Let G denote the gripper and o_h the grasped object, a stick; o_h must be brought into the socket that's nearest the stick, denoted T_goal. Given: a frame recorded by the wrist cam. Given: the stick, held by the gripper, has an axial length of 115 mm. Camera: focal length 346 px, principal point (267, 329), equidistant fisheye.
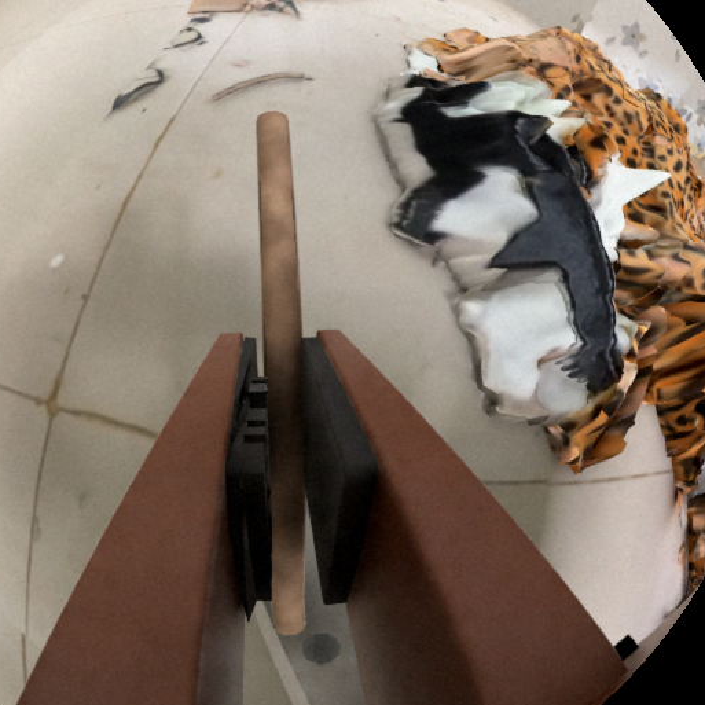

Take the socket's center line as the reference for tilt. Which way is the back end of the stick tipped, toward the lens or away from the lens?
Away from the lens

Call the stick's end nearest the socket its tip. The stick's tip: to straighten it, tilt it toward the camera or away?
Away, by 15.3°.

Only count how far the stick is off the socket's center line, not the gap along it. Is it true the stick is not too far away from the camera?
No

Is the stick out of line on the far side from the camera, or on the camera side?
On the far side from the camera, 3 mm.

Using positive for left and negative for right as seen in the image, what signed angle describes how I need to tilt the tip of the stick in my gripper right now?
2.5°
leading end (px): (289, 625)
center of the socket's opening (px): (321, 648)
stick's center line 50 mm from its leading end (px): (284, 422)
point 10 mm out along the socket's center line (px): (324, 629)
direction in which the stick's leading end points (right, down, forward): [0.04, 0.99, -0.09]
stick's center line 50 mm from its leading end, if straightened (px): (290, 449)
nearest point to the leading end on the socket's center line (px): (323, 636)
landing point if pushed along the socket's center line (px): (289, 637)
